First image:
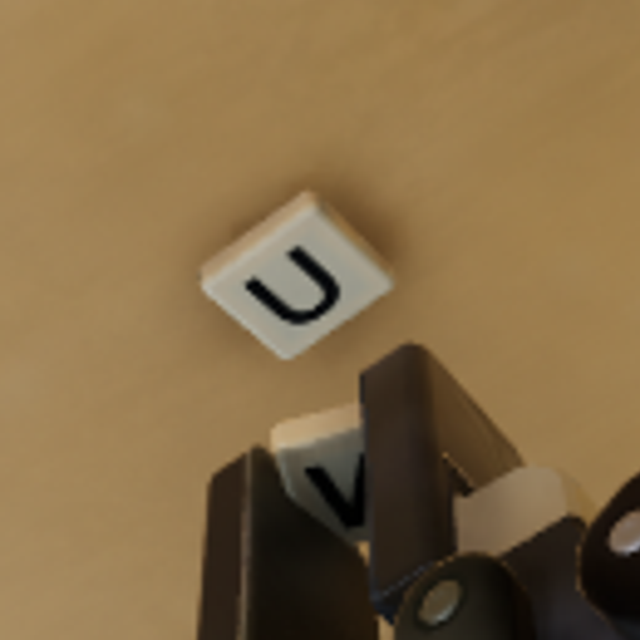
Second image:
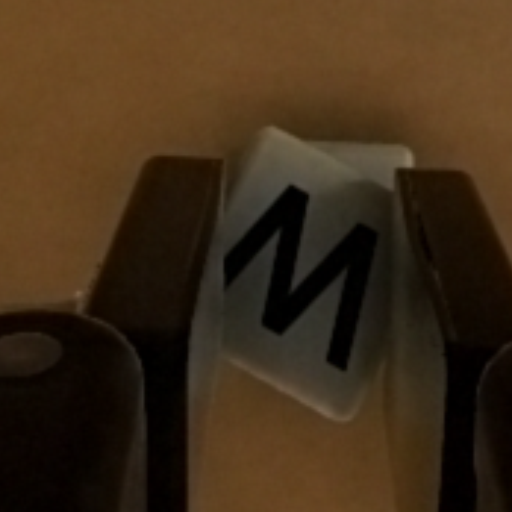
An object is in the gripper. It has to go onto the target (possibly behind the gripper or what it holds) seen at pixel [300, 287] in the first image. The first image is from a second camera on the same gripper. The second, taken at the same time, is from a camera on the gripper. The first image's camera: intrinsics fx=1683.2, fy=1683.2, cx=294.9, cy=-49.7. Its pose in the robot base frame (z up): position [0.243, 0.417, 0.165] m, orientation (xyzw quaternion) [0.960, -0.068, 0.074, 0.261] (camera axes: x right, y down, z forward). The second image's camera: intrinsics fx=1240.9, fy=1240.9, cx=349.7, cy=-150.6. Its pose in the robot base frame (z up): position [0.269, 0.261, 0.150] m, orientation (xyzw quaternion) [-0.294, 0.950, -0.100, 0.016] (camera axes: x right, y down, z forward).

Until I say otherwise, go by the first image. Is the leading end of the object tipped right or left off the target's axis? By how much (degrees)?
1 degree right

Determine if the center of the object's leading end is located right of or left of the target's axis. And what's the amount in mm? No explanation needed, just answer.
2 mm right

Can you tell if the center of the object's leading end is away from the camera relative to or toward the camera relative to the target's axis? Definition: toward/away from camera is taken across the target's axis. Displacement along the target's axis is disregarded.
toward

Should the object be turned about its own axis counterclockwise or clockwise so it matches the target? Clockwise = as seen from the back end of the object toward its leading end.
counterclockwise

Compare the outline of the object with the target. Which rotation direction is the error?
Clockwise
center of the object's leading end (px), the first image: (365, 456)
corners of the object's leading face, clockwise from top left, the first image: (267, 422), (435, 376), (458, 489), (299, 532)
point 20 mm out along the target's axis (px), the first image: (331, 400)
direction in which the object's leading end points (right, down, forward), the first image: [-0.17, -0.51, 0.84]
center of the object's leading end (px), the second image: (304, 266)
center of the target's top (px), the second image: (328, 227)
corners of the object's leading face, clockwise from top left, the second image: (263, 119), (446, 221), (347, 420), (158, 313)
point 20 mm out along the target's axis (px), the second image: (331, 248)
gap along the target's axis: 31 mm
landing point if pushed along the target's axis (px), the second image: (306, 231)
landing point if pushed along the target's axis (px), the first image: (313, 274)
